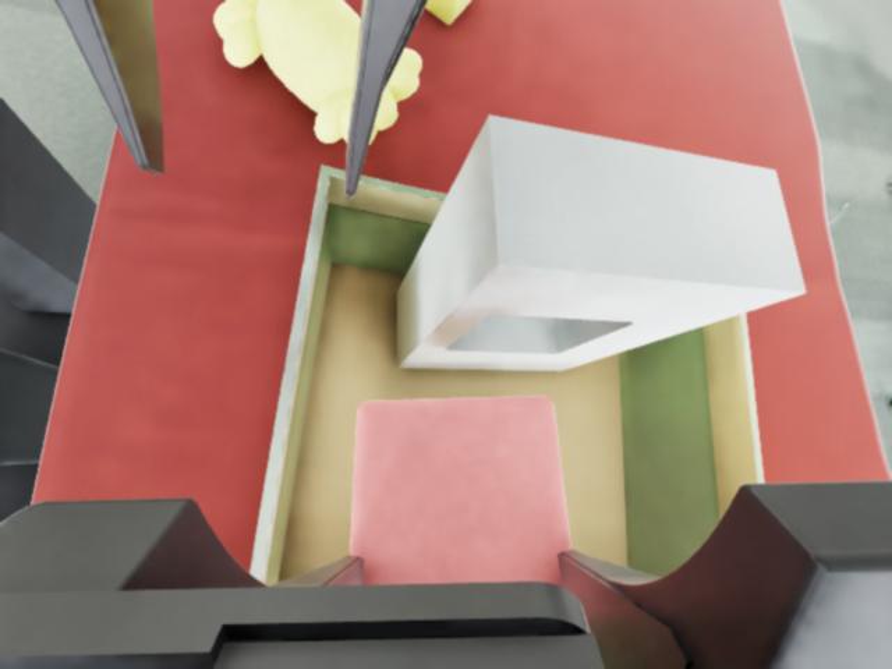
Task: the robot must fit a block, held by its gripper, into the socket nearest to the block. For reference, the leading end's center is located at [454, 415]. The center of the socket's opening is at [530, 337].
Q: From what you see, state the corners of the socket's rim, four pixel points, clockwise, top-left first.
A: [442, 350], [489, 313], [637, 322], [557, 354]

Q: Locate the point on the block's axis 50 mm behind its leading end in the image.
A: [459, 565]

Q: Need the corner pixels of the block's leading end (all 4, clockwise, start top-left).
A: [358, 398], [552, 393], [523, 426], [385, 430]

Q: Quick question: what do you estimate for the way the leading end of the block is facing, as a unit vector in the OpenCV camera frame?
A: [-0.03, -0.93, 0.37]

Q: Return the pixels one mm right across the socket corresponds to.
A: 2.3

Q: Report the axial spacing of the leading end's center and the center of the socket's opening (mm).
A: 34.5 mm

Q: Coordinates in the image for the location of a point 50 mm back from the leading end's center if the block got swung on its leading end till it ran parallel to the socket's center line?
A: [459, 561]

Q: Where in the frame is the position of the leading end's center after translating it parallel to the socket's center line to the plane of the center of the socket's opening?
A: [451, 326]

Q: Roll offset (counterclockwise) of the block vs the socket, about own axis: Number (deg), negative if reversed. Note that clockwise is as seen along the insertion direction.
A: 17

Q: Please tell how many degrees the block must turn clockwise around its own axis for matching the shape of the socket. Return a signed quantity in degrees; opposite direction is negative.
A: 17

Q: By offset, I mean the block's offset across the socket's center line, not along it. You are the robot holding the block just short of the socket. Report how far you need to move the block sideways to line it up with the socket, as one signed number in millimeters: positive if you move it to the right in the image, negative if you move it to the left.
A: +32.3 mm

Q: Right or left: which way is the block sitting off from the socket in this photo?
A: left

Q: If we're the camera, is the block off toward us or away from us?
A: toward us

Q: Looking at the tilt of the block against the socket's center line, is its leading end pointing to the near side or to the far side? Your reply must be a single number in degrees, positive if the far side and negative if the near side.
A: 8

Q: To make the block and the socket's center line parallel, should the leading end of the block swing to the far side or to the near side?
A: near side
